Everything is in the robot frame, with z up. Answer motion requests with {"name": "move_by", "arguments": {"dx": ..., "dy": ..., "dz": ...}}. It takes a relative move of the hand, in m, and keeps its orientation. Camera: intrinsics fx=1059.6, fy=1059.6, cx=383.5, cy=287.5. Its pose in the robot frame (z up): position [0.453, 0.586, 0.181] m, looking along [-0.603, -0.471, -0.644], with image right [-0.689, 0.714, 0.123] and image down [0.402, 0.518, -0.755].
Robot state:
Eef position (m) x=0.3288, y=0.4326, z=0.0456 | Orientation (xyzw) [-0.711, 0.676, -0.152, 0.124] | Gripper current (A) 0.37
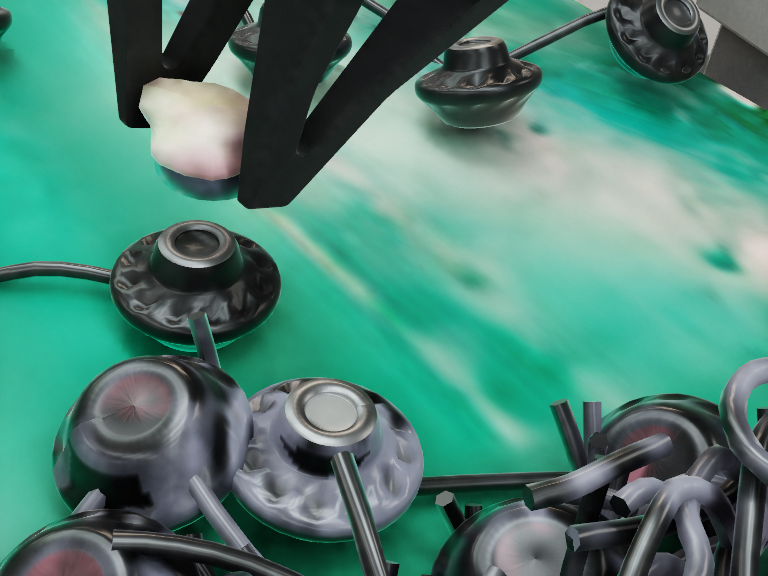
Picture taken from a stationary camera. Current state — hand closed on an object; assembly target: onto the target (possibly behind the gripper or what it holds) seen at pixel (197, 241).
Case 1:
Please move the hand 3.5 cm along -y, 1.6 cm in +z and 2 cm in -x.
{"name": "move_by", "arguments": {"dx": -0.0200, "dy": -0.0350, "dz": 0.0160}}
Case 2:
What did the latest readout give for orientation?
[-0.711, 0.676, -0.152, 0.124]
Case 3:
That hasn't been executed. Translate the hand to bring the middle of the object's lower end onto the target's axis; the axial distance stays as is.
{"name": "move_by", "arguments": {"dx": 0.0040, "dy": 0.0003, "dz": 0.0000}}
